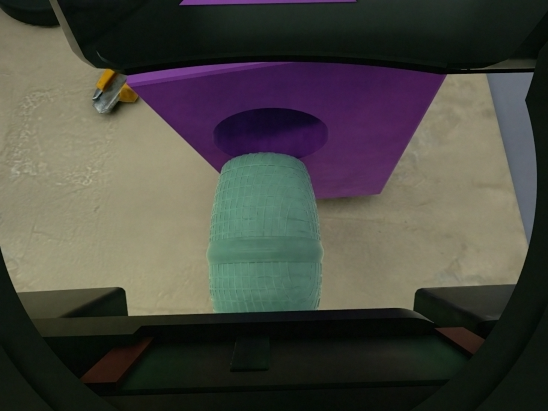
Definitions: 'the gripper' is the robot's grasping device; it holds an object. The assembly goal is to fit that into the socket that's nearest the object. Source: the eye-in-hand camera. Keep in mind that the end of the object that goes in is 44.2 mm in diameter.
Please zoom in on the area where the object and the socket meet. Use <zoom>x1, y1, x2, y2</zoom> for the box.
<zoom>100, 10, 440, 350</zoom>
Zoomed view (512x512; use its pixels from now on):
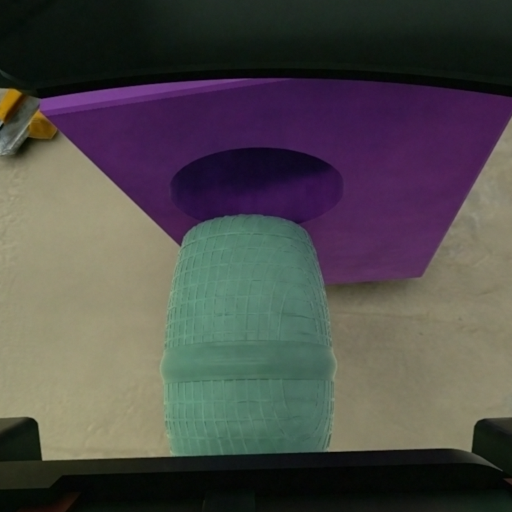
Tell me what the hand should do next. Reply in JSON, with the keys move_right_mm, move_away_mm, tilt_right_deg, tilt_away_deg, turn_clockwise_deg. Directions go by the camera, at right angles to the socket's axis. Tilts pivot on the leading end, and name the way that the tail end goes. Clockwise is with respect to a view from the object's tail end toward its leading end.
{"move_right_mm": 3.0, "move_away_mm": -6.2, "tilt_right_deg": 0, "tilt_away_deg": -1, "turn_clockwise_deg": 0}
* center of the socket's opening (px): (257, 196)
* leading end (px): (247, 233)
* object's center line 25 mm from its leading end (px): (248, 320)
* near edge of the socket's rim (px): (257, 147)
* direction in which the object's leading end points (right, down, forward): [-0.02, -0.97, 0.24]
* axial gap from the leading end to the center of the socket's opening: 8.6 mm
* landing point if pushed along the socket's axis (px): (246, 206)
